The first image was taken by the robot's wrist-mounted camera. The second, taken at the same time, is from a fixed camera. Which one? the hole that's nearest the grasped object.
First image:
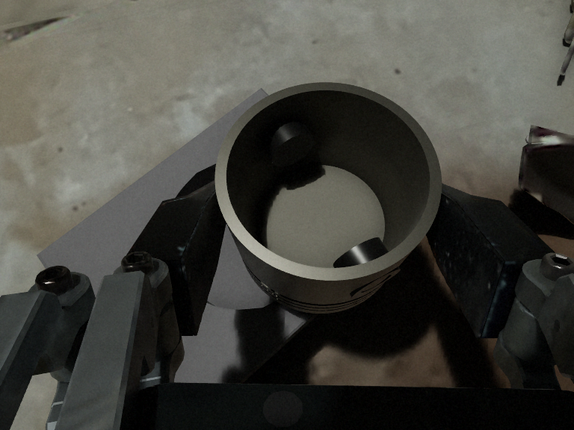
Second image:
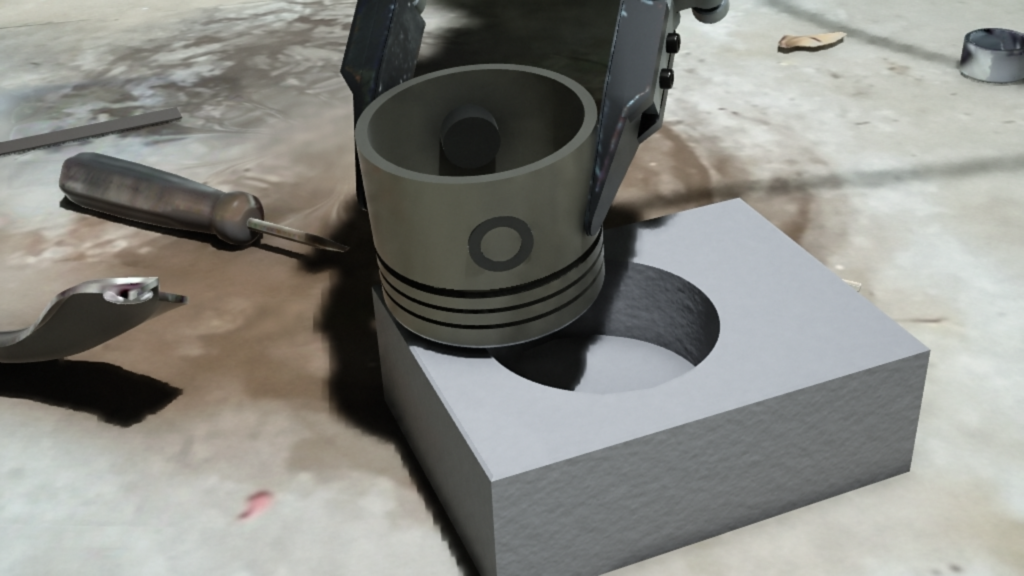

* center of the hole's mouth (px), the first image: (241, 229)
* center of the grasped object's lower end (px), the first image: (317, 234)
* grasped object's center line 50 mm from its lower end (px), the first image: (327, 169)
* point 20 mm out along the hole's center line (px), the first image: (233, 213)
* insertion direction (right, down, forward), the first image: [0.04, 0.31, 0.95]
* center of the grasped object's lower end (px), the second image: (493, 278)
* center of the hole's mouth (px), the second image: (598, 320)
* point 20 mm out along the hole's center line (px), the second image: (598, 256)
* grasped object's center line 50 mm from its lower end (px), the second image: (475, 119)
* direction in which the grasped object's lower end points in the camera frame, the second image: [0.08, 0.80, 0.59]
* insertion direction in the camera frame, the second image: [0.04, 0.85, 0.53]
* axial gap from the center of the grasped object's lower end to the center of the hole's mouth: 6 mm
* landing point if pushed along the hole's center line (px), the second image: (494, 296)
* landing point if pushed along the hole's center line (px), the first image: (317, 238)
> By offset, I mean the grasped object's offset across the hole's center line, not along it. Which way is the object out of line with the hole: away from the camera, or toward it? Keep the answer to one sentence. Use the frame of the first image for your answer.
It is out of line toward the camera.
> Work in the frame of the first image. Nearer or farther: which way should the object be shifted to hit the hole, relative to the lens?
Farther
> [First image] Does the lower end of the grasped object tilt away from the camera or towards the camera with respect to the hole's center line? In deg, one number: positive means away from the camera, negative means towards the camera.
-4.8
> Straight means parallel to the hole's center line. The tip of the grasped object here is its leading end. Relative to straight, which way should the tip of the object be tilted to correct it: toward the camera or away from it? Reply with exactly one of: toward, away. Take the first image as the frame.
away
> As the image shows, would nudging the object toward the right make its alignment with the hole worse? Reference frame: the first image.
Yes
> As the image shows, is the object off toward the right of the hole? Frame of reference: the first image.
Yes
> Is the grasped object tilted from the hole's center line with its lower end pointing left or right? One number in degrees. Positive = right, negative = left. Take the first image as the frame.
-2.1
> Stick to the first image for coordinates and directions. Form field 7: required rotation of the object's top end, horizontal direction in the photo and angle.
Left, 2.1°
